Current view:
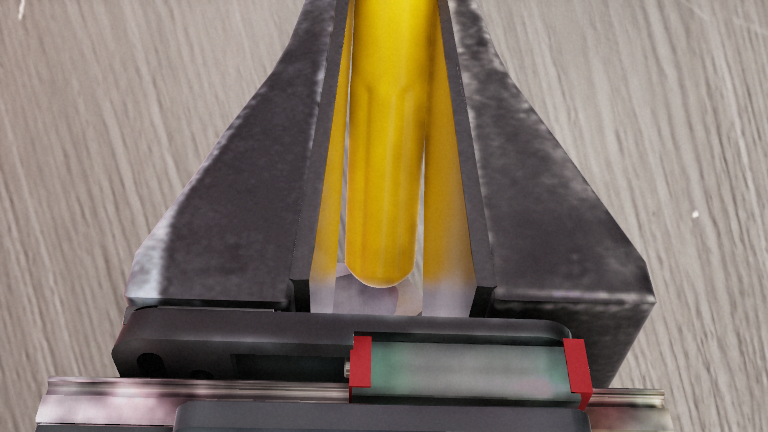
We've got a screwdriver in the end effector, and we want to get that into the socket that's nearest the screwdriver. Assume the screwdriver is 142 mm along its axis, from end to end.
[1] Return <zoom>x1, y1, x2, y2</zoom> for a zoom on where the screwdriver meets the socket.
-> <zoom>170, 12, 590, 432</zoom>
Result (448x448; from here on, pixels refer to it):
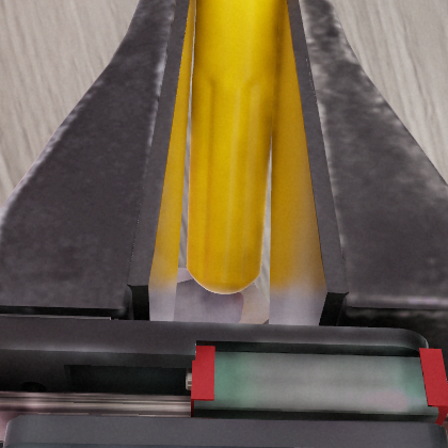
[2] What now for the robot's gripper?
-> Tilt the screwdriver's back end 4° to the left and 4° toward the viewer, pivoting on its leading end. Shift the screwdriver 6.4 mm to the left and 2.7 mm toward the viewer. Then slide it straight in.
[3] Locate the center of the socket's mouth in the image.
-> (194, 307)
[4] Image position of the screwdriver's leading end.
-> (223, 288)
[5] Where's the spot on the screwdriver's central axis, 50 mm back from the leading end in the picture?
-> (235, 62)
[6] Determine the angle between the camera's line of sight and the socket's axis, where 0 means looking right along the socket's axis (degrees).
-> 55°
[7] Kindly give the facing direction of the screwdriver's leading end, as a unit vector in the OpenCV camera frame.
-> [-0.05, 0.90, 0.43]
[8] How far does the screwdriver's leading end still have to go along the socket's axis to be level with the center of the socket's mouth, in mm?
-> 2.7 mm
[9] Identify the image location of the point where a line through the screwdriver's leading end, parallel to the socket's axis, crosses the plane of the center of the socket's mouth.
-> (223, 298)
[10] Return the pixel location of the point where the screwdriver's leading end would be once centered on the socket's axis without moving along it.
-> (194, 297)
